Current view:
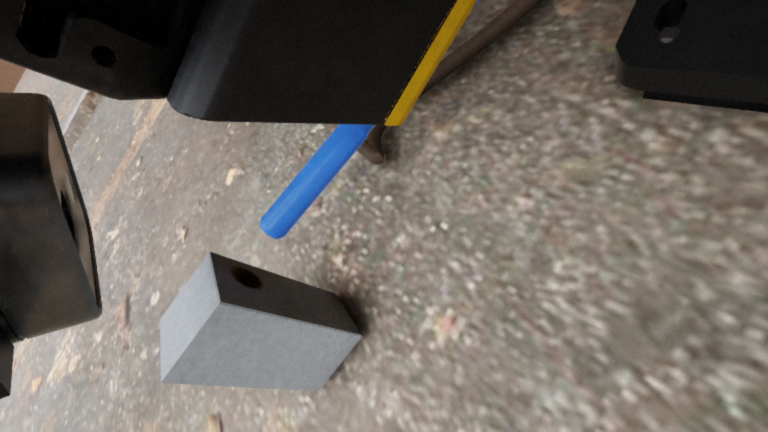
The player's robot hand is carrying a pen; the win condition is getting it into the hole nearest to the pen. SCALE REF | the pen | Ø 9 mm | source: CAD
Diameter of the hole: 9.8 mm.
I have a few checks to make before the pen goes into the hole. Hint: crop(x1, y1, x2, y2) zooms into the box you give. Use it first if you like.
crop(150, 170, 330, 350)
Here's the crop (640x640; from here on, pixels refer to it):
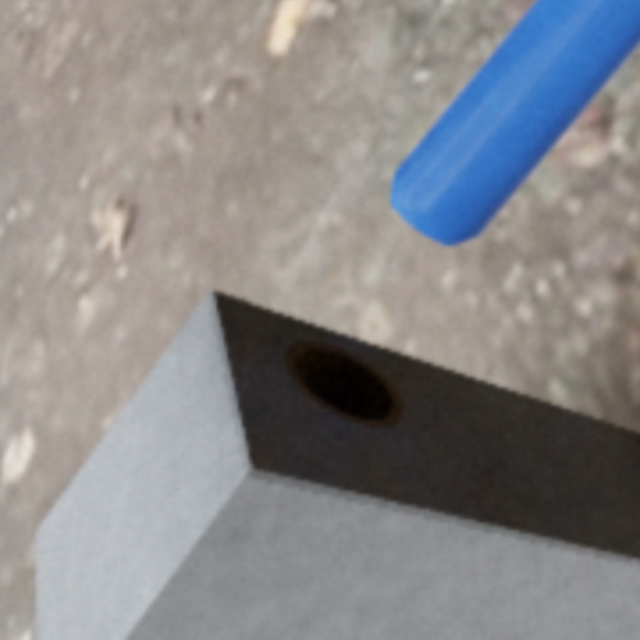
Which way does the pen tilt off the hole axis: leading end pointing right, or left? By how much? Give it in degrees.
3° left
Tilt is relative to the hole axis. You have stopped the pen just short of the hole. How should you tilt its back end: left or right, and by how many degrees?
Left, 3°
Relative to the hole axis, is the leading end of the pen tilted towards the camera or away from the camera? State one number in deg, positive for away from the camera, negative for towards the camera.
-2
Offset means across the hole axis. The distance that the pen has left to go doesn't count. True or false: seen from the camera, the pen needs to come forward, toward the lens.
False
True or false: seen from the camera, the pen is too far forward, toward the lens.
True
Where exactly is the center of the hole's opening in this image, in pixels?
(345, 383)
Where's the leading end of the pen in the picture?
(424, 220)
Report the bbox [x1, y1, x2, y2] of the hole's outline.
[294, 348, 394, 419]
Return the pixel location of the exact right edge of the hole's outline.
(392, 412)
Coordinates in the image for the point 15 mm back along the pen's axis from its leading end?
(532, 90)
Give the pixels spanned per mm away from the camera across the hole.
5.2
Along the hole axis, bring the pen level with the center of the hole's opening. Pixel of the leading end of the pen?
(308, 378)
